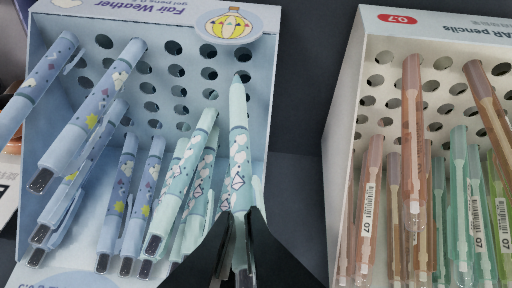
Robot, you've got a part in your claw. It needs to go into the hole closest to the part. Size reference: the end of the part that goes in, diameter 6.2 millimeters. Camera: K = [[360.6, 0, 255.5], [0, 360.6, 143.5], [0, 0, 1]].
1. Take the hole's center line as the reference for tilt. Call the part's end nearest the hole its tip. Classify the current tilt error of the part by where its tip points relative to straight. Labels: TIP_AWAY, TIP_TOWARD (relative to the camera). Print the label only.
TIP_TOWARD

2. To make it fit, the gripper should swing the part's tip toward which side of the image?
Right

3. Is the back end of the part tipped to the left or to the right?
right

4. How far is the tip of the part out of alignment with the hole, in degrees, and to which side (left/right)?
8 degrees, left

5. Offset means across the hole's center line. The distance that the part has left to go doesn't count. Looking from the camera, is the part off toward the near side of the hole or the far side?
Near side

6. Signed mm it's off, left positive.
4.1 mm

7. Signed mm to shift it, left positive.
-4.1 mm
